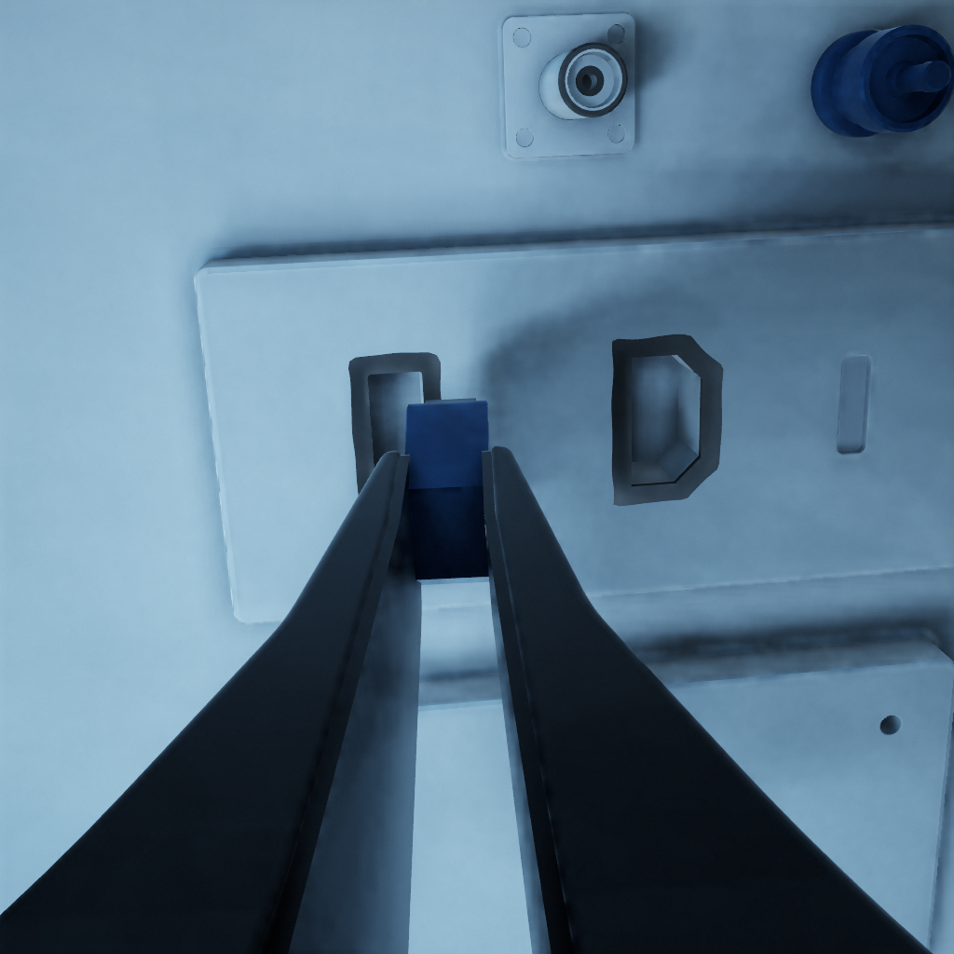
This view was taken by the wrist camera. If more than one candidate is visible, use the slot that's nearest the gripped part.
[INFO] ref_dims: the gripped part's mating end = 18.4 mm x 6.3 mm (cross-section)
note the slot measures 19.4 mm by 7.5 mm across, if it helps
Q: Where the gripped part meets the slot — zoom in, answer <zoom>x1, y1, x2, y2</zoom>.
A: <zoom>310, 310, 590, 590</zoom>
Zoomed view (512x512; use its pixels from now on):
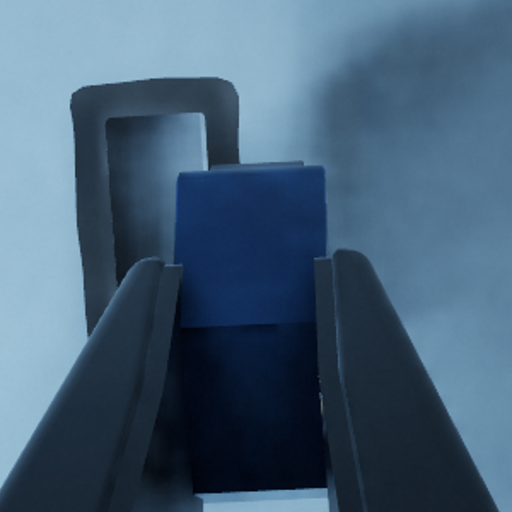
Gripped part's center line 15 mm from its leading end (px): (259, 353)

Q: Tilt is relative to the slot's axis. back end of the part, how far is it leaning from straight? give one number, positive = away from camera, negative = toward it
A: -4°

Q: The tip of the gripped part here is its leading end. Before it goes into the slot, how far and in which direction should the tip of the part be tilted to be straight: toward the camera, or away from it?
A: 4° toward the camera
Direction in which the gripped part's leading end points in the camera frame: [0.00, -0.24, 0.97]
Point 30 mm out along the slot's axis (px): (180, 374)
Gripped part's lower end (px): (264, 295)
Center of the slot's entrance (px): (163, 242)
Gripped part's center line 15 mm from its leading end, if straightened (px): (284, 365)
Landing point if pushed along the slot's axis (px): (250, 246)
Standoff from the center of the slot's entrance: 12.6 mm
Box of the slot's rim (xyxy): [103, 110, 220, 369]

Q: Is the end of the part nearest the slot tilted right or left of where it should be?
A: right

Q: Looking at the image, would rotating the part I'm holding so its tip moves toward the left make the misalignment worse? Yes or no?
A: No

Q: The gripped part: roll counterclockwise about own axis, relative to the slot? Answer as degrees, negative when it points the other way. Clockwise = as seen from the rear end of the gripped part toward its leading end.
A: 0

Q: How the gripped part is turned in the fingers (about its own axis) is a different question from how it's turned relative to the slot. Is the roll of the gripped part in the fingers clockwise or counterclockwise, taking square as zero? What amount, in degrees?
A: 1° clockwise

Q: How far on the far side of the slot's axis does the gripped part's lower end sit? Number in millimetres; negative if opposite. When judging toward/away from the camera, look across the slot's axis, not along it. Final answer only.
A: 1.7

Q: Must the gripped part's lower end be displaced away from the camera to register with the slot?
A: No
